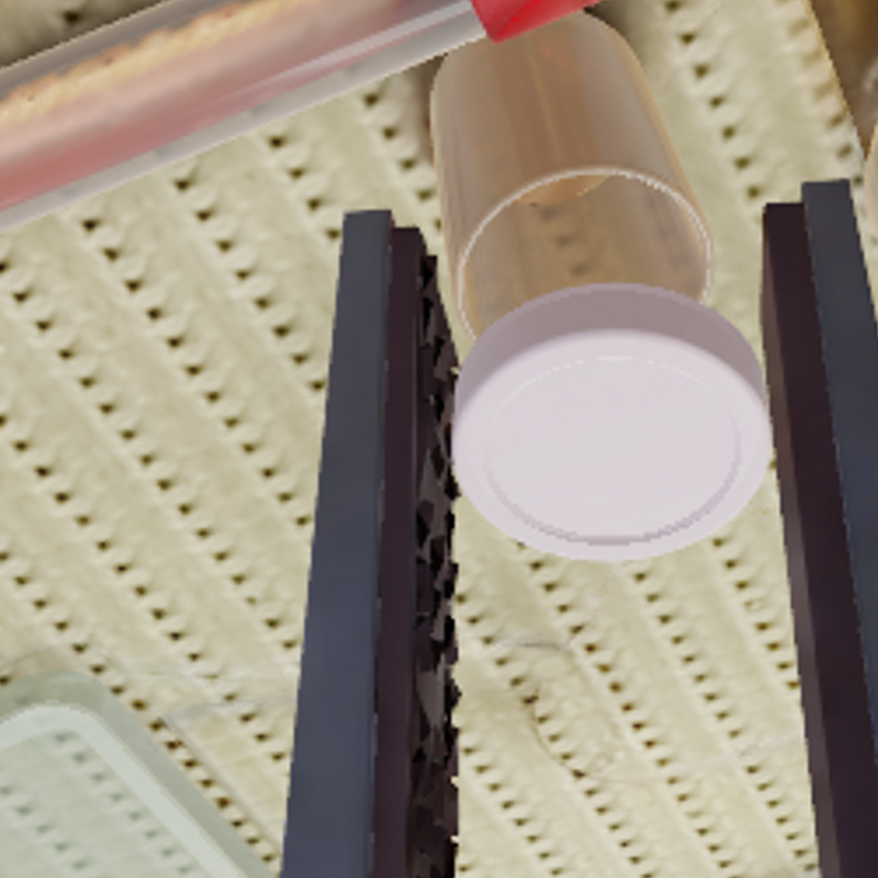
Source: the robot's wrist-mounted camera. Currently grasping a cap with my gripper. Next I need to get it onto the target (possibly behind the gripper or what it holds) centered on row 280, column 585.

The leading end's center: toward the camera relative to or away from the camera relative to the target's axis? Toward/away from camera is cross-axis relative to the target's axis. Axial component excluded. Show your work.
Leading end at (610, 402), target at (585, 280)
Gap along the axis ≈ 10.4 mm
Pushed straight on, it lands at (588, 322)
Its miss has a component of 41.3 px away from the camera
Scale that way ≈ 10.14 px/mm
Offset = 41.3 / 10.14 = 4.1 mm
So: Away
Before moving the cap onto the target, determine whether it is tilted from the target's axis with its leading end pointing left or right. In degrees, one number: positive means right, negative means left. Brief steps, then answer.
Leading end at (610, 402)
10 mm back along its center line: (612, 499)
If it were straight, that would be at (634, 489)
The difference has a component of 23.9 px left
At about 14.22 px/mm, that's 23.9 / 14.22 = 1.7 mm
Its rear end leans asin(1.7 / 10) = 10° that way, so its leading end points right
So: 10
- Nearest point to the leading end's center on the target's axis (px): (607, 358)
